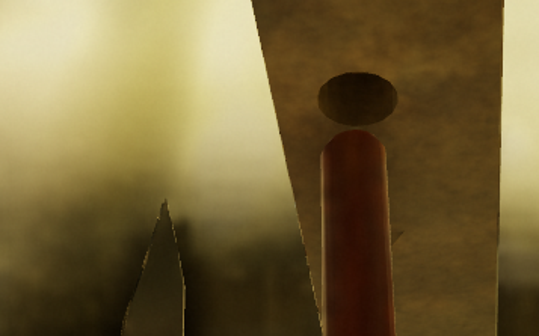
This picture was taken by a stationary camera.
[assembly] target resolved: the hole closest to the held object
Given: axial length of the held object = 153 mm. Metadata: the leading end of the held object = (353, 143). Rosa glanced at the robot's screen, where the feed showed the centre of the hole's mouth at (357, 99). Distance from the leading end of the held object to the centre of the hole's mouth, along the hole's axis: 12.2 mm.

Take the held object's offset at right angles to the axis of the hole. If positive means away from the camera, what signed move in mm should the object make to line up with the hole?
+4.7 mm

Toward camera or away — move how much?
4.7 mm away from the camera.

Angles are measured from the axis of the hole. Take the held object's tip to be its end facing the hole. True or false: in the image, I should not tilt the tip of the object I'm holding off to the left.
True

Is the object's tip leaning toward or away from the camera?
It's leaning toward the camera.

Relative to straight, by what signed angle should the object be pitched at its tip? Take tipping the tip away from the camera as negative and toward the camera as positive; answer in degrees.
-6.5°

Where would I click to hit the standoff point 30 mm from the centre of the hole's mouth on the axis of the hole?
(352, 273)

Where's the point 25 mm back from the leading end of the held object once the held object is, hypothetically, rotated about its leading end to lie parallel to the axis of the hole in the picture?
(348, 304)

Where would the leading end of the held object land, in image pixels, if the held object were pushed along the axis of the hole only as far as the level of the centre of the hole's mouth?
(355, 78)
